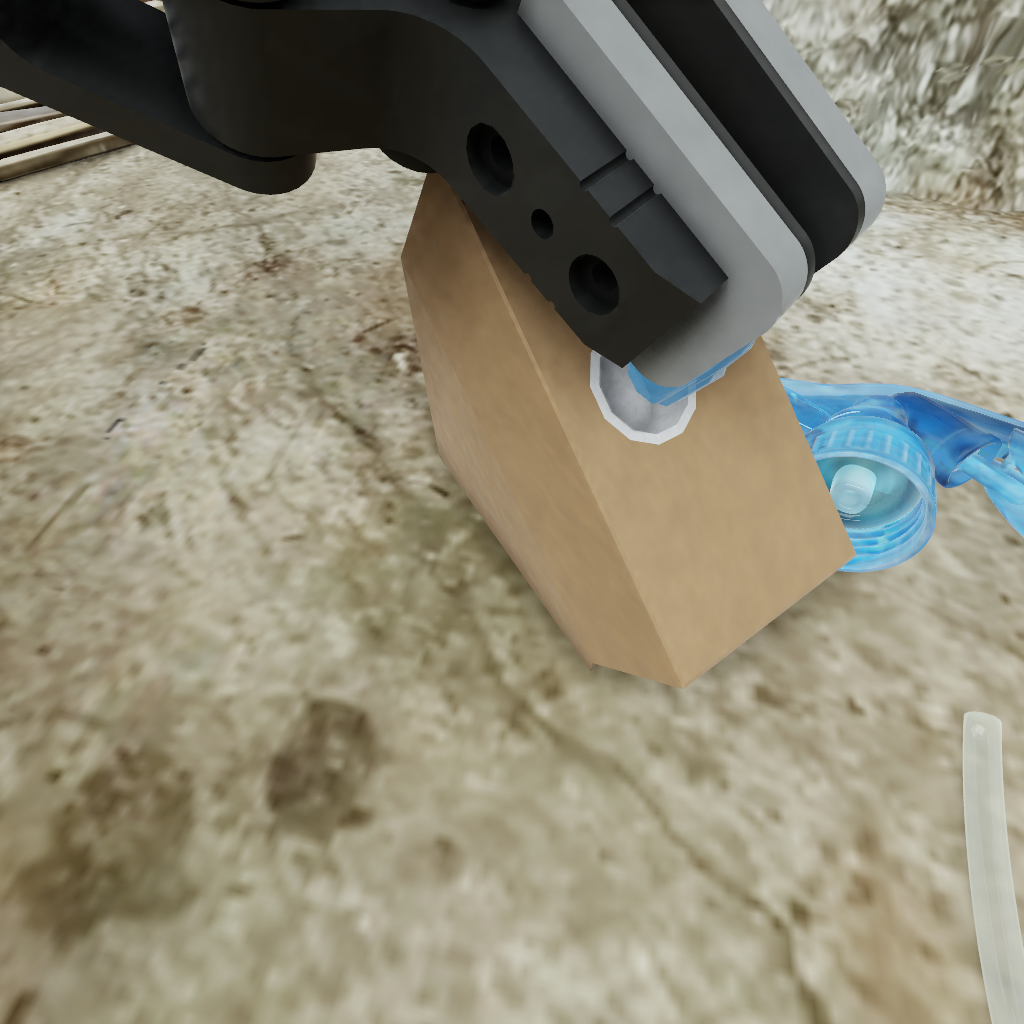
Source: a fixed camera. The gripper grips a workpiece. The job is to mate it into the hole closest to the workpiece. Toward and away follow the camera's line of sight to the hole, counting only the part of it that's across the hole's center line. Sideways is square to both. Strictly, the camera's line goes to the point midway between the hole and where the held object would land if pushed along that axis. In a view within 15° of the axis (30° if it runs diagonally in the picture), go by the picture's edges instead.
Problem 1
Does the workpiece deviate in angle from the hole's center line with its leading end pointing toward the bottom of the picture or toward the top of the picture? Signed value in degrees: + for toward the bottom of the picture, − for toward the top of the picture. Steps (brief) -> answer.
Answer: Leading end at (657, 372)
10 mm back along its center line: (700, 342)
If it were straight, that would be at (702, 346)
The difference has a component of 4.6 px toward the top of the picture
At about 7.33 px/mm, that's 4.6 / 7.33 = 0.6 mm
Its rear end leans asin(0.6 / 10) = 3° that way, so its leading end points toward the bottom of the picture
Final answer: 3
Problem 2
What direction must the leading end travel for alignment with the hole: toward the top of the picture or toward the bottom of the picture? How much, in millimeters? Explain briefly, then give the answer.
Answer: Leading end at (657, 372), hole at (645, 381)
Gap along the axis ≈ 3.3 mm
Pushed straight in, it lands at (644, 379)
Its miss has a component of 1.7 px toward the top of the picture
Scale that way ≈ 6.26 px/mm
Offset = 1.7 / 6.26 = 0.3 mm
Final answer: Down, 0.3 mm
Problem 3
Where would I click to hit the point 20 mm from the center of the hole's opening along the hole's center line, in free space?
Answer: (740, 326)
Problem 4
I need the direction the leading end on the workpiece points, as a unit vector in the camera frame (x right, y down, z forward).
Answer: [-0.34, 0.17, 0.93]
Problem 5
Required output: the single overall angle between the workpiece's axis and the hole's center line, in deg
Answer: 4°
